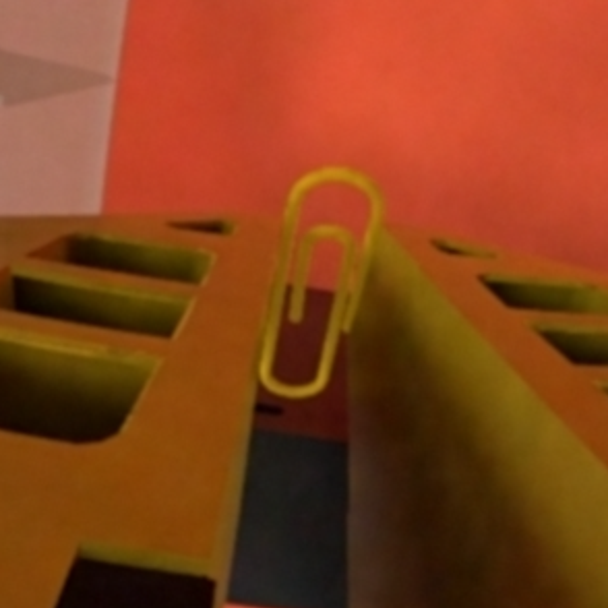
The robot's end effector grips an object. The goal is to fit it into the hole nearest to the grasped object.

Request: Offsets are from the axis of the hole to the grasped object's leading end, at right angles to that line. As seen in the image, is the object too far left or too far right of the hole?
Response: Too far right
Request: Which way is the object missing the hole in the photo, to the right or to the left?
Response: It's missing it to the right.
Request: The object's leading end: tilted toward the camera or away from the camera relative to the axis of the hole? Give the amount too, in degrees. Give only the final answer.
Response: away, 26 degrees
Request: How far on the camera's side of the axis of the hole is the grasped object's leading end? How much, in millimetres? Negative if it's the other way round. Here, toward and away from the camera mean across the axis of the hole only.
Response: 0
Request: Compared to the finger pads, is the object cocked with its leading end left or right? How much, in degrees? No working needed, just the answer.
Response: right, 1 degree
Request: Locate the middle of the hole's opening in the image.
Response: (247, 405)
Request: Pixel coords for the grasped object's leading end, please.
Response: (290, 394)
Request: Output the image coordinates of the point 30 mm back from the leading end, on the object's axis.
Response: (325, 208)
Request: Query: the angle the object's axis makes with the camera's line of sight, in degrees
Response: 35 degrees
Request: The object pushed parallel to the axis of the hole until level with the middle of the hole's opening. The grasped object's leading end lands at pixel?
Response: (287, 413)
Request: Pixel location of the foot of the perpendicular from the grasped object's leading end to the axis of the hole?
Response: (250, 386)
